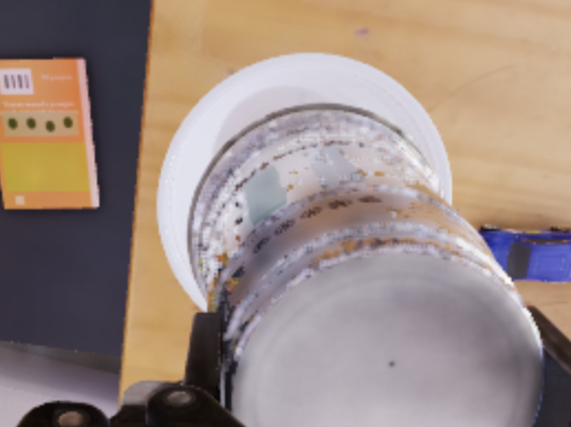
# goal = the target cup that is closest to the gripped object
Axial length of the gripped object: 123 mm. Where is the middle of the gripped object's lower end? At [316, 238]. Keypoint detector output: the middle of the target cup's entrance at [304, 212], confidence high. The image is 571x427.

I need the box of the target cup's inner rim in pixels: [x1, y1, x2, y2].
[164, 62, 444, 341]

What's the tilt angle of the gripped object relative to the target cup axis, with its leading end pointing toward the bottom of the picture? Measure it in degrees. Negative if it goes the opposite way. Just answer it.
-1

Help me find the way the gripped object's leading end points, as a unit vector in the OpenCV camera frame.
[0.00, -0.41, 0.91]

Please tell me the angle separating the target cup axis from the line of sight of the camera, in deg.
13°

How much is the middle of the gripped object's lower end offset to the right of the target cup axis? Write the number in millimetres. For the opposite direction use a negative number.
2.7

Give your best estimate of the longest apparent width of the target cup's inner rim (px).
285 px

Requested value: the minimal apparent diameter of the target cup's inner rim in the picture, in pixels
274 px

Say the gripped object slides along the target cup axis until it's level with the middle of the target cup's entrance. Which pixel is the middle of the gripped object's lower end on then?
[310, 225]

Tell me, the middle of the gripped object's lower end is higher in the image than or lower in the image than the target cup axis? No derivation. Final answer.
lower

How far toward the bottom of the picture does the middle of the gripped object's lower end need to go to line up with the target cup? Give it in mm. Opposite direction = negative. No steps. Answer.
-5.1

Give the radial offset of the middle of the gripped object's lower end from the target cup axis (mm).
5.8 mm
